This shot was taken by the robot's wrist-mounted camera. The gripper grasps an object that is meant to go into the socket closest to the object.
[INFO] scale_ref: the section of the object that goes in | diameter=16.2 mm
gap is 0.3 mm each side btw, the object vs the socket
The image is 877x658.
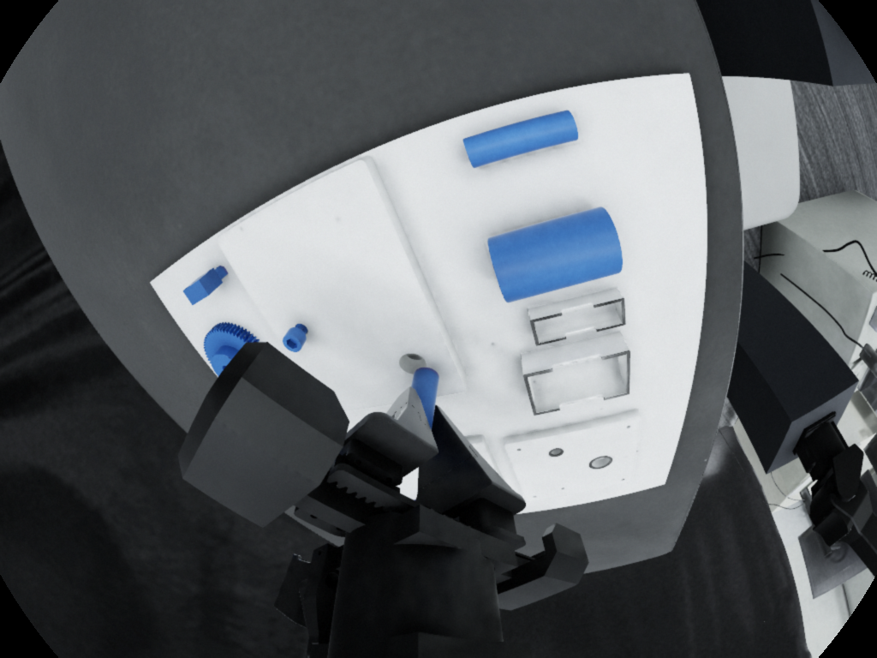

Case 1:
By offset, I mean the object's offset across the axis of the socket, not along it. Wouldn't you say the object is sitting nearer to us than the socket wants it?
No
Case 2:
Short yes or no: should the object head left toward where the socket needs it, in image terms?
Yes
